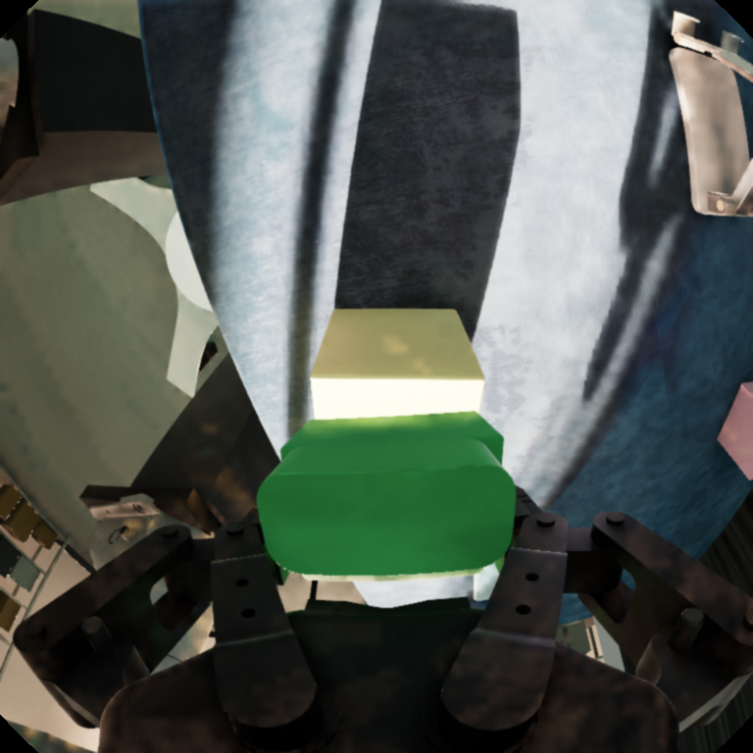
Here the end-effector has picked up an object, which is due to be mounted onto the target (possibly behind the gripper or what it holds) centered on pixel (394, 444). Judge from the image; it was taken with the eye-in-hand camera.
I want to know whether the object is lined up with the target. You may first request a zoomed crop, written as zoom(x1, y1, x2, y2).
zoom(190, 270, 610, 690)
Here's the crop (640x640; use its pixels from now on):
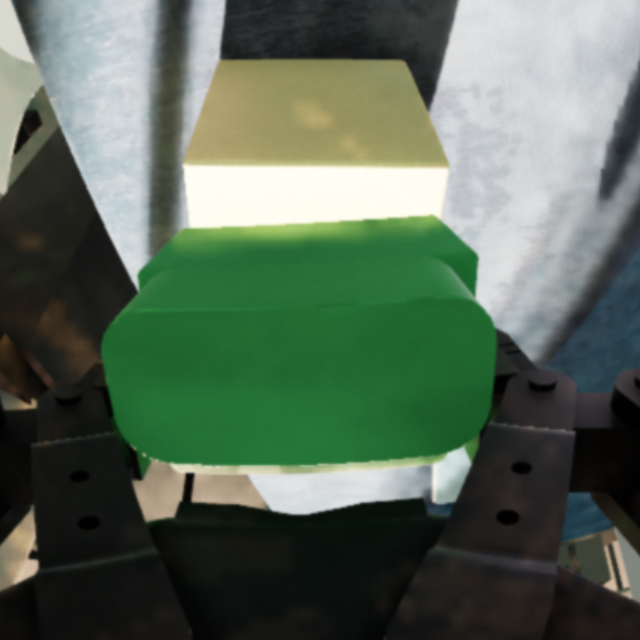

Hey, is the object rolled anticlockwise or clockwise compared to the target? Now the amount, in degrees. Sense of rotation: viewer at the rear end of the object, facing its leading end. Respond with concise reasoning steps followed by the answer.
Across its leading end, its midline runs from (182, 338) to (436, 327)
Matched to the target, that would run from (181, 330) to (435, 335)
So it's rolled about 4° anticlockwise
Answer: anticlockwise, 4°

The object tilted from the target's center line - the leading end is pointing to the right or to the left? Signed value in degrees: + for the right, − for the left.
0

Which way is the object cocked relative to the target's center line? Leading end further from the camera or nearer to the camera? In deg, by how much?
further, 25°

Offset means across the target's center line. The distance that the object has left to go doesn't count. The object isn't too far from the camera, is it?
Yes, it is.

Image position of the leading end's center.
(308, 336)

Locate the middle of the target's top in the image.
(311, 265)

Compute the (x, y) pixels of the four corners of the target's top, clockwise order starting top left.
(173, 159), (452, 163), (415, 340), (203, 337)

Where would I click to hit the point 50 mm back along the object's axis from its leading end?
(305, 450)

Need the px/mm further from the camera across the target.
2.5

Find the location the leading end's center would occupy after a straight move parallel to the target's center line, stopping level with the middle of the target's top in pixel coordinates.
(310, 272)

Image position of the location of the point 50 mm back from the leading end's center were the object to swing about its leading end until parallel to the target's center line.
(302, 514)
